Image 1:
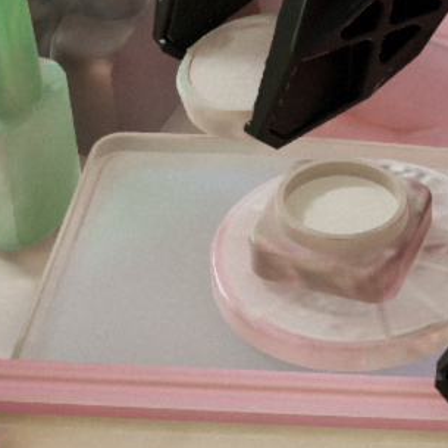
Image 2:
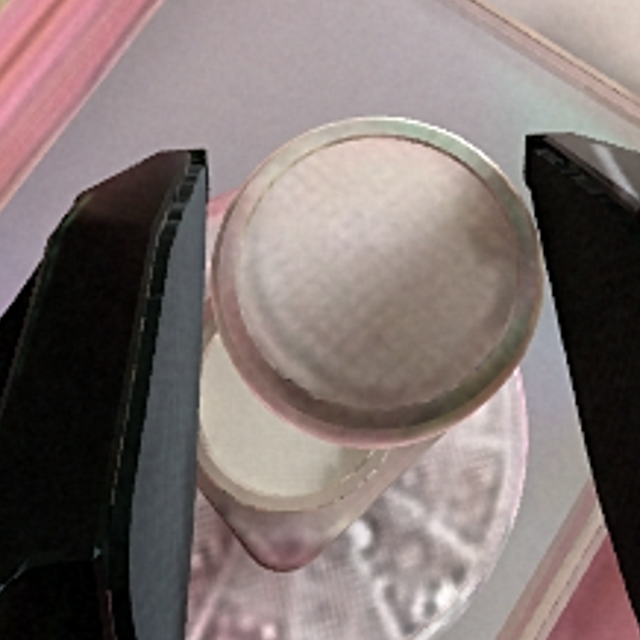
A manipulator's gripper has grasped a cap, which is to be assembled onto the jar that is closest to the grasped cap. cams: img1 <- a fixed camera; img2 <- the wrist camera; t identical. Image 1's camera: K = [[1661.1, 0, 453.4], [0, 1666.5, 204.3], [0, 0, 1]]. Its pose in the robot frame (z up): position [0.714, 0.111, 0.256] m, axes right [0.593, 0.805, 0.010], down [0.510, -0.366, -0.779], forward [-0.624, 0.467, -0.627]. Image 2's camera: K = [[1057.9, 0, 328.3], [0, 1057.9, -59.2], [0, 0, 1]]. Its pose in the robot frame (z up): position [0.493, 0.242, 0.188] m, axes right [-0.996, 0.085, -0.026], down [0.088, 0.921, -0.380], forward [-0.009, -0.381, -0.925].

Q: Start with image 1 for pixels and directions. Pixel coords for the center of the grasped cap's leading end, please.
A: (265, 87)
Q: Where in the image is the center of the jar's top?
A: (340, 196)
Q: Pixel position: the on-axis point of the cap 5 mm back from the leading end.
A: (258, 66)
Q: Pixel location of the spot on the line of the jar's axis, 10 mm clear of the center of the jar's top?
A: (339, 155)
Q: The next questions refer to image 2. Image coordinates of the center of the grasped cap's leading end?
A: (375, 282)
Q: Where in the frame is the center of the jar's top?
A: (292, 389)
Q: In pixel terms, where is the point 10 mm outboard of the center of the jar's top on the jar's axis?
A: (287, 390)
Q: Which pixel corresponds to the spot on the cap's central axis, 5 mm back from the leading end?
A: (378, 267)
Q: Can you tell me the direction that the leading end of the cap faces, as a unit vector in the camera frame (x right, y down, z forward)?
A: [-0.02, 0.54, 0.84]
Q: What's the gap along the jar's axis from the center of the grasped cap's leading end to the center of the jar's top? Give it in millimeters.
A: 23.4 mm
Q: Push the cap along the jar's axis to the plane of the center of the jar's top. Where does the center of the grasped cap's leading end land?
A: (372, 298)
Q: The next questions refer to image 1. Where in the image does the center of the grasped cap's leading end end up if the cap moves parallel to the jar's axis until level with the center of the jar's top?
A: (272, 187)
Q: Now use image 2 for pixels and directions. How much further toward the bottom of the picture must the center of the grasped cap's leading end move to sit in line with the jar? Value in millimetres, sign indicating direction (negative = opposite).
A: 9.9
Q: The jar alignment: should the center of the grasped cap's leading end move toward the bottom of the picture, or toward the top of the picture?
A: Down
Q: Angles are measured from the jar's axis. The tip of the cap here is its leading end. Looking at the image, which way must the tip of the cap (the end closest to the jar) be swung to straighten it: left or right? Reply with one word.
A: right
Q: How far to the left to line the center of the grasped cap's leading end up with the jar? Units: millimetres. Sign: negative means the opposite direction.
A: 9.3
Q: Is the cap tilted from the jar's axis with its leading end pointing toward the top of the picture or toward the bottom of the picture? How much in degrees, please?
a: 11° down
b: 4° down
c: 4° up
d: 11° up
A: a
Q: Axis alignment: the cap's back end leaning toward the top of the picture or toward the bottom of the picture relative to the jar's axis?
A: Up
